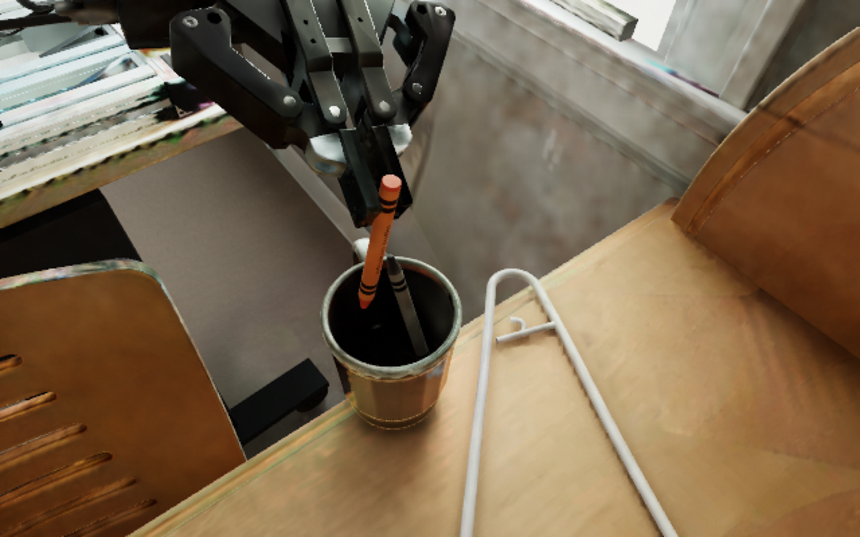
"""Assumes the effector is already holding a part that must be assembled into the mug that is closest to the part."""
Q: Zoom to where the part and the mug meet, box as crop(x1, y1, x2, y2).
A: crop(190, 150, 530, 490)
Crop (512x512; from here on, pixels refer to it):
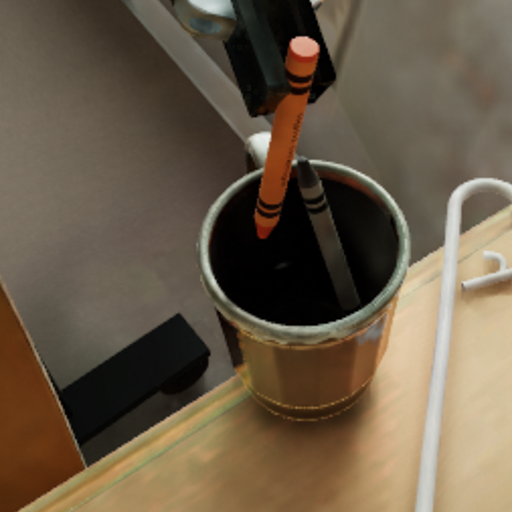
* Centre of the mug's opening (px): (303, 239)
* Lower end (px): (262, 235)
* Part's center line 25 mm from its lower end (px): (272, 192)
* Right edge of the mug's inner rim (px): (400, 232)
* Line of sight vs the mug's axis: 35°
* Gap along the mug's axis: 1 mm
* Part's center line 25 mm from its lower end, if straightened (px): (258, 190)
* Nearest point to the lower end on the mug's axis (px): (303, 237)
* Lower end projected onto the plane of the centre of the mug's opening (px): (262, 237)

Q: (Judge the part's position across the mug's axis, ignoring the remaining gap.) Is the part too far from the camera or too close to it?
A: Too far from the camera, by 2 mm.

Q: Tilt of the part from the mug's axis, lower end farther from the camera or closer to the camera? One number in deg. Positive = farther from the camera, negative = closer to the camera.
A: 2

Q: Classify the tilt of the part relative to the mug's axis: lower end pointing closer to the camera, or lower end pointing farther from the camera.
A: Farther

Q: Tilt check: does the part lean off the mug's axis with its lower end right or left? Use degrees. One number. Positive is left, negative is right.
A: 10

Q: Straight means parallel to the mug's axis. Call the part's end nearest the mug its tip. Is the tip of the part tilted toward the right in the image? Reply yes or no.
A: no
